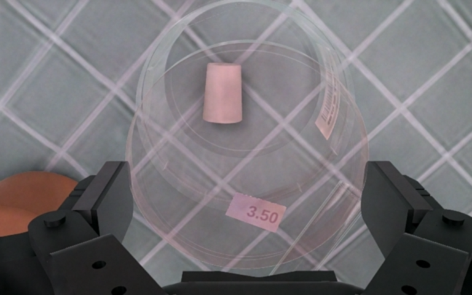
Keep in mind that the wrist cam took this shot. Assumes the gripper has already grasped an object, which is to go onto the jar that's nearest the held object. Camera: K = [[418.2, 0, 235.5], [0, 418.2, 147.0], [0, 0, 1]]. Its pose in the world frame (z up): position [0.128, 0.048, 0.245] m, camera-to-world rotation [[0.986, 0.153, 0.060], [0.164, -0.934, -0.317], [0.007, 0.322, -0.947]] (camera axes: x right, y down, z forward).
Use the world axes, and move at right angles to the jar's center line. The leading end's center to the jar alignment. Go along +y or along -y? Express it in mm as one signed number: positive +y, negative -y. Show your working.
Move right ≈ 1.1 mm, along [0.96, 0.27, 0.00]
Move to the far side ≈ -14.9 mm, along [0.27, -0.96, 0.00]
y: 1.1 × 0.27 + -14.9 × -0.96 = 14.6 mm
=> 14.6

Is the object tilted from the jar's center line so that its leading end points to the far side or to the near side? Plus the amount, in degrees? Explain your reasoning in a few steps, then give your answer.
If it were straight, the object would be seen about 20° from end-on
It's seen about 22° from end-on
Its tail end leans 22 - 20 = 2° to the far side, so its leading end points to the near side
=> 2° to the near side

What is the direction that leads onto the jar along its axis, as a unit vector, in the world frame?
[0.00, 0.00, -1.00]

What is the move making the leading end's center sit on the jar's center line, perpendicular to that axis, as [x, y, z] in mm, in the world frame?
[-2.9, 14.7, 0.0]

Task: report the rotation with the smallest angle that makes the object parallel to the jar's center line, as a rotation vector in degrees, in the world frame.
[-1, 0, 0]

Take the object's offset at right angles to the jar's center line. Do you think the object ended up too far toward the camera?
No
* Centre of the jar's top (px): (245, 114)
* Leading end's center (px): (246, 157)
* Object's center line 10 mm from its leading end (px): (247, 167)
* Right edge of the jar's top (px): (351, 103)
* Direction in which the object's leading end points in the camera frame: [-0.01, -0.35, 0.94]

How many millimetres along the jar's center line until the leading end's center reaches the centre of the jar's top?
Unclear from nearly end-on: about 0 to 8 mm. A side view would settle it.
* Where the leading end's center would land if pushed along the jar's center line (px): (246, 153)
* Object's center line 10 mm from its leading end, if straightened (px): (247, 167)
